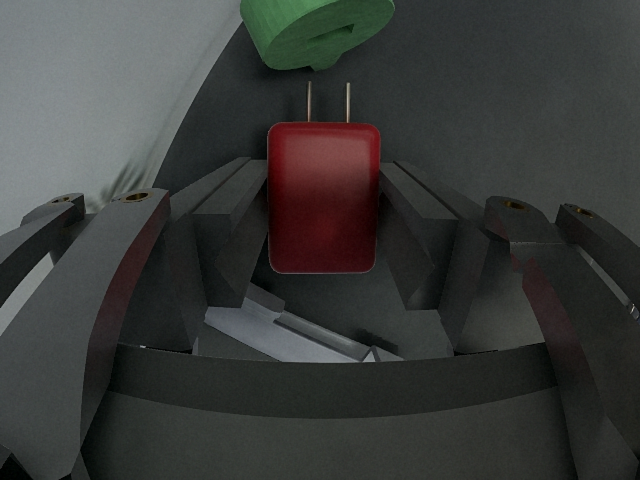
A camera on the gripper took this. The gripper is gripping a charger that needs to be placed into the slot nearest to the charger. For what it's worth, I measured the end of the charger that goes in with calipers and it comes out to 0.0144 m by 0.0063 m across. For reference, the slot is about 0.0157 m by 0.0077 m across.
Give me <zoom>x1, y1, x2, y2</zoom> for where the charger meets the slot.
<zoom>220, 0, 540, 320</zoom>
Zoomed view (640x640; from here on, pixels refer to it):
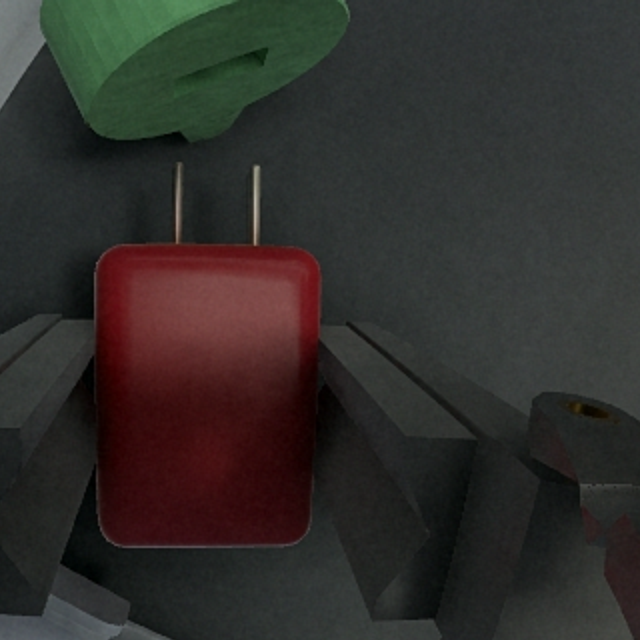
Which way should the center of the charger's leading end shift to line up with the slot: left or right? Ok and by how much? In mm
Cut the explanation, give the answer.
right, 7.6 mm
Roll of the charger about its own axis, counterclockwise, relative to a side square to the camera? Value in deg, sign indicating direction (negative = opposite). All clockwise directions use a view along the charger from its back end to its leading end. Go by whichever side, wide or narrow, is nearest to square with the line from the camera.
-5
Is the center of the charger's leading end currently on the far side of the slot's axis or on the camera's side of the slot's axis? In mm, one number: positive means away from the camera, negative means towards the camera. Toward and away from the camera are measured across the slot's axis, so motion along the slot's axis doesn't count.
9.2
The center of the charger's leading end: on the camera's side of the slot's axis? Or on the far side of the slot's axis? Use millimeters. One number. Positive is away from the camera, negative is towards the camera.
9.2
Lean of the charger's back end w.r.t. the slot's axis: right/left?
left
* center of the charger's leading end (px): x=215, y=166
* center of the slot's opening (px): x=220, y=72
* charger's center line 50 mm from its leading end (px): x=213, y=457
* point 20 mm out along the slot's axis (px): x=275, y=180
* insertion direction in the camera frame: [-0.41, -0.89, -0.21]
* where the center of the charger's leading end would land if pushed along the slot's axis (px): x=186, y=108
